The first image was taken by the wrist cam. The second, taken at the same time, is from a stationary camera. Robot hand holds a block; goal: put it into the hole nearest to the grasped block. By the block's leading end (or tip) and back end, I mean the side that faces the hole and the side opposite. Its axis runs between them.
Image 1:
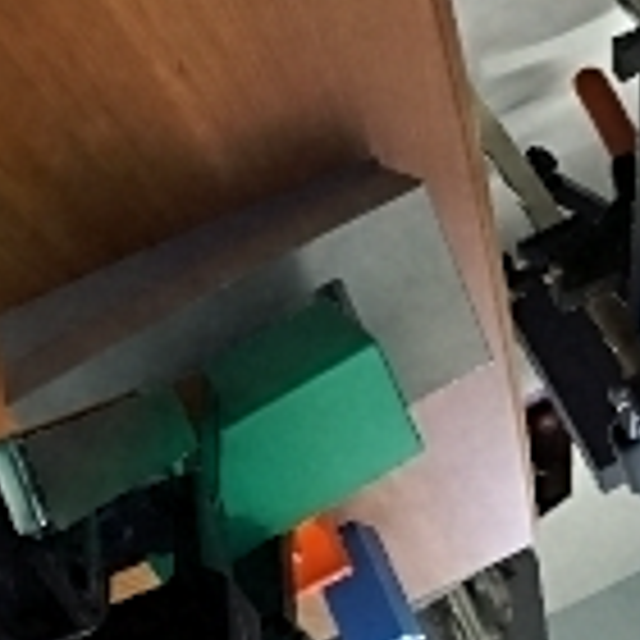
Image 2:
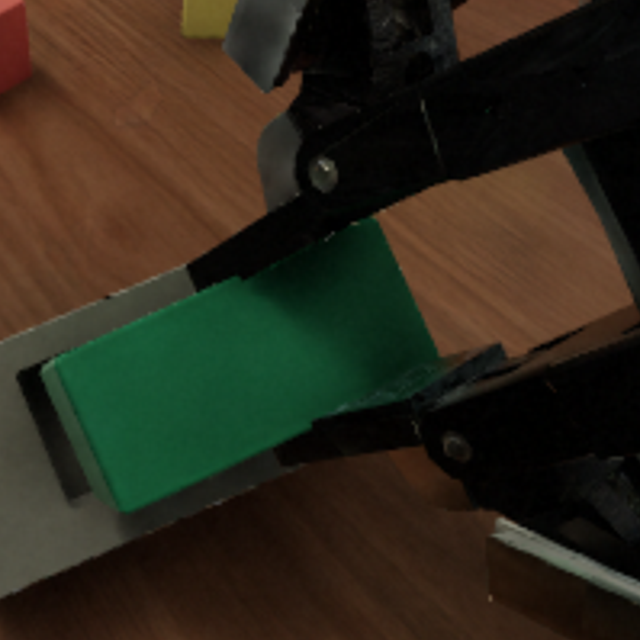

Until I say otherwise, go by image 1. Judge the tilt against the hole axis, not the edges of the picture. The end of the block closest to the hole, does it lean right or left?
It leans left.

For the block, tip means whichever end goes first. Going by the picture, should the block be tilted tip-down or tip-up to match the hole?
tip-down

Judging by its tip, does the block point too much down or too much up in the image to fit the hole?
up

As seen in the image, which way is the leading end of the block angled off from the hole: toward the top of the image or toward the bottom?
top

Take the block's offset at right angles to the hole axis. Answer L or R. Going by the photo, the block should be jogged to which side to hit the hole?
R

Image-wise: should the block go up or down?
Up

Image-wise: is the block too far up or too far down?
Too far down

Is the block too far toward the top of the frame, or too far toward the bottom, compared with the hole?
Too far toward the bottom

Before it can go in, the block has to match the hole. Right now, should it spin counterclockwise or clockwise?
clockwise
